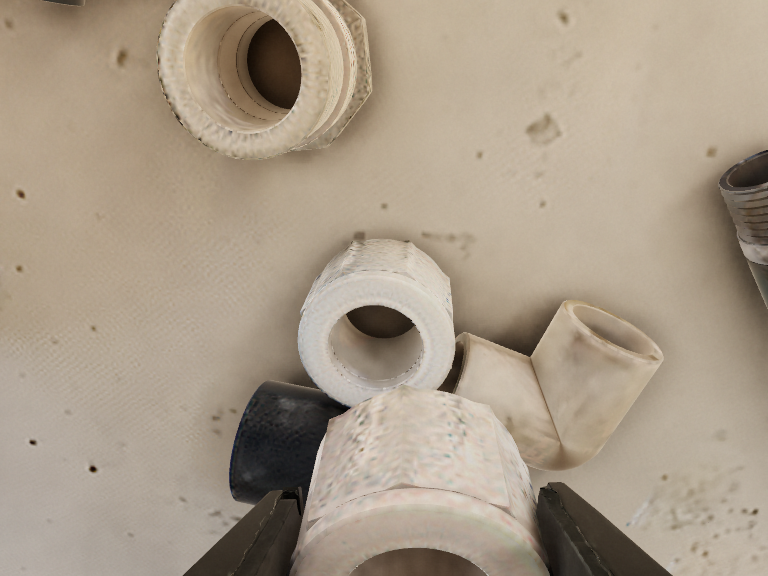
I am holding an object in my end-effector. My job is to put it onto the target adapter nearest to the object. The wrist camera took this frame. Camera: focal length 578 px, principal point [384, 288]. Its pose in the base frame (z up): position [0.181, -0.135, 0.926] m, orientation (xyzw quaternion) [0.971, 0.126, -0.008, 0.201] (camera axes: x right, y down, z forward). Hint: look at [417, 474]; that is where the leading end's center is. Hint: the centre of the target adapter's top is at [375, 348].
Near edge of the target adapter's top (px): [380, 274]
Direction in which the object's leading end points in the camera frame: [0.05, -0.41, 0.91]
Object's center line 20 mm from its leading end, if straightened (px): [416, 564]
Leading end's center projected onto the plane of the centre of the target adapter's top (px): [419, 371]

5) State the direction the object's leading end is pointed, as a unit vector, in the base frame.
[-0.02, 0.02, -1.00]

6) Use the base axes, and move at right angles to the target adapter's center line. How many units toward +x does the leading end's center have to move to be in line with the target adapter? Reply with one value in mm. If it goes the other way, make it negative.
-11.8

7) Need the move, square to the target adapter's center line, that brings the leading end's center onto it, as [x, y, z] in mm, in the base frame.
[-11.8, 3.3, 0.0]

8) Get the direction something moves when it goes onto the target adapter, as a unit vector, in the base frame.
[0.00, 0.00, -1.00]

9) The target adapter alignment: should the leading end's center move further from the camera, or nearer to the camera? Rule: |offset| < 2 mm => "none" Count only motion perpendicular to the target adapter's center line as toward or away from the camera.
Nearer

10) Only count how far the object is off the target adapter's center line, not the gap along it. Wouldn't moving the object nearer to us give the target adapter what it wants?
Yes
